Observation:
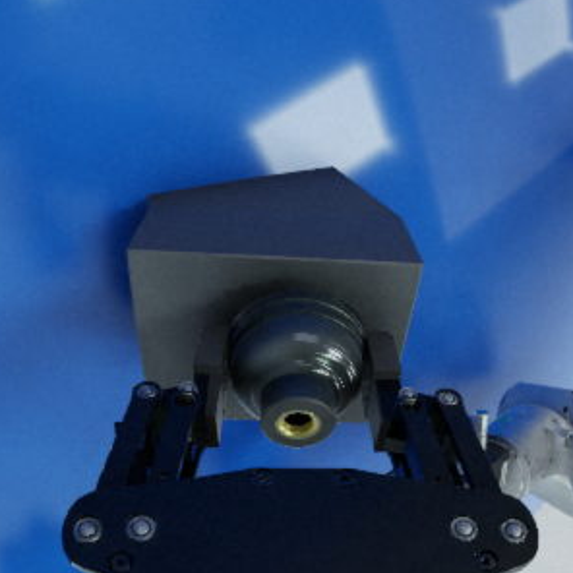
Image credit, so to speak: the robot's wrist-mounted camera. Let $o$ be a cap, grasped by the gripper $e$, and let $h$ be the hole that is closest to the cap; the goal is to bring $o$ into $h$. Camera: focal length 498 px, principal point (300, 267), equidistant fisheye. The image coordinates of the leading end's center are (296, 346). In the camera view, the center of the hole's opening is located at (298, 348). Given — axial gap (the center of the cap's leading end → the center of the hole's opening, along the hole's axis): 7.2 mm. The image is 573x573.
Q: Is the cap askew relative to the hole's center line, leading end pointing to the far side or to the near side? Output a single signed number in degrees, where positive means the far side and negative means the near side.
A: 0
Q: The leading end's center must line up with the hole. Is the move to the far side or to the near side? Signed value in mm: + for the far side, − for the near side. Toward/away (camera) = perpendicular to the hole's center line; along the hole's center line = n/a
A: +7.1
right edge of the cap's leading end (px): (364, 343)
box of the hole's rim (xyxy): [229, 291, 367, 397]
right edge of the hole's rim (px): (368, 345)
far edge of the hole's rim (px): (300, 397)
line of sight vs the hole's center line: 40°
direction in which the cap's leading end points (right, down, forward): [-0.02, -0.51, 0.86]
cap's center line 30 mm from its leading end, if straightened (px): (299, 421)
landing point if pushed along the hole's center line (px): (295, 331)
